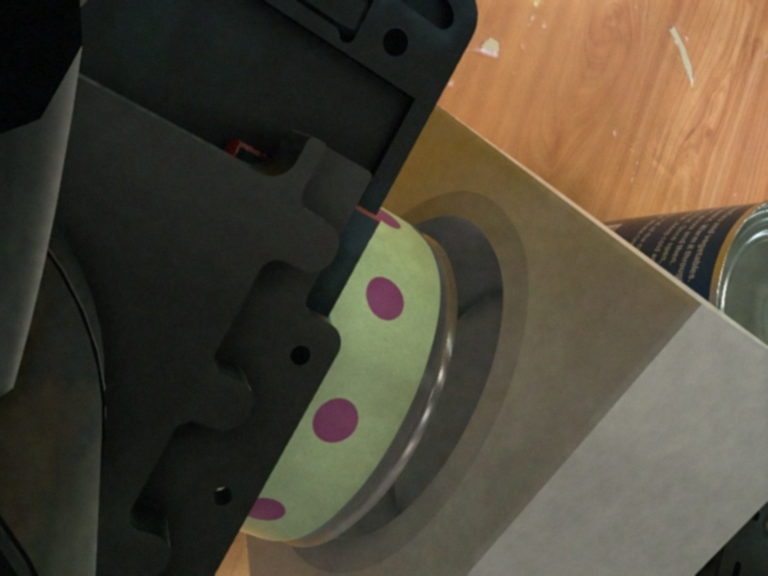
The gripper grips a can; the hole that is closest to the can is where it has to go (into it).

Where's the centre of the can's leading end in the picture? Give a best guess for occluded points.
(348,379)
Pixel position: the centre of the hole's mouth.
(381,366)
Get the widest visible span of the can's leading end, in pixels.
337 px
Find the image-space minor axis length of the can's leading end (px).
154 px
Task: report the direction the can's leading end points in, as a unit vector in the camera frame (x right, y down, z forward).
[0.78, 0.44, 0.44]
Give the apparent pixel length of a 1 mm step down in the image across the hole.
3.9
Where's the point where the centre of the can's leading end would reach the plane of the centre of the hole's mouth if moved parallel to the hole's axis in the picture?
(364,386)
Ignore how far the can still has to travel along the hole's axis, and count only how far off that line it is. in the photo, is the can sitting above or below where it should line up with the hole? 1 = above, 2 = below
2
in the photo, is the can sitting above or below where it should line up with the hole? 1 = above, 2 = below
2
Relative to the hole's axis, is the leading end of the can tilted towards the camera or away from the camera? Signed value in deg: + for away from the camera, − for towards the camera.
-0.3
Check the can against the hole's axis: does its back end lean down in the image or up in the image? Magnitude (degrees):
up, 1.1°
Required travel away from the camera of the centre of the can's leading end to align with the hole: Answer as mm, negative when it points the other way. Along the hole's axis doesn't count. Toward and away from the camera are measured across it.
-3.7
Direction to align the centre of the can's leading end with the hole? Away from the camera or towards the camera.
towards
